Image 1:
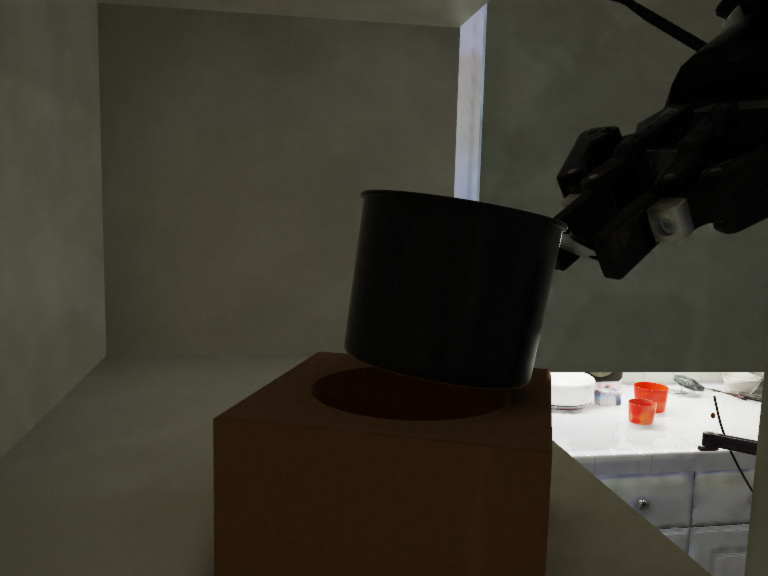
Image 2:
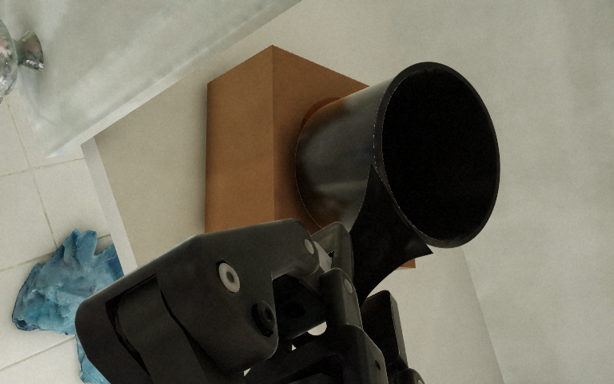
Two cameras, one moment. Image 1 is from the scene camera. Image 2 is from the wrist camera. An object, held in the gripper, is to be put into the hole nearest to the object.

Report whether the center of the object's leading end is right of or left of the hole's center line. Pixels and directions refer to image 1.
right
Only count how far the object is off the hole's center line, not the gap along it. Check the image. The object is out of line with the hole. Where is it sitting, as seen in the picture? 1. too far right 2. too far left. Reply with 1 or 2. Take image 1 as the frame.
1
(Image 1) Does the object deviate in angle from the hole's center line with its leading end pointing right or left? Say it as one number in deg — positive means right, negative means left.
-8.0
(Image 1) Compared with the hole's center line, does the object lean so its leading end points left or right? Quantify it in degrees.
left, 8.0 degrees
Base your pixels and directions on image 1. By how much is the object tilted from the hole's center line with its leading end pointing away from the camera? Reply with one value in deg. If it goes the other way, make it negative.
-5.4
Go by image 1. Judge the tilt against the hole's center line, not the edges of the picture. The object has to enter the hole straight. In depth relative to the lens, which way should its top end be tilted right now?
Toward the lens
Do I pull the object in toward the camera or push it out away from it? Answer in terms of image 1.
Pull it in toward the camera, 5.2 mm.
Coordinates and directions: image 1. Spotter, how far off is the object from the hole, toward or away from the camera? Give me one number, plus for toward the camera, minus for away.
-5.2 mm
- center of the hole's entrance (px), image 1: [410, 389]
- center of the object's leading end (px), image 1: [434, 368]
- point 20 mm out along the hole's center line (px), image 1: [411, 336]
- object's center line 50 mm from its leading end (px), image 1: [457, 237]
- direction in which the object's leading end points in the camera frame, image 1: [-0.17, 0.98, 0.04]
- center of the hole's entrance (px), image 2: [349, 165]
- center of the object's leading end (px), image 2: [349, 171]
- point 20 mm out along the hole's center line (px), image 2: [378, 156]
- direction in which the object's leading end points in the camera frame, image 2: [-0.59, 0.09, 0.80]
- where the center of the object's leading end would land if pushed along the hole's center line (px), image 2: [339, 174]
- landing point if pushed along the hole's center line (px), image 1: [434, 386]
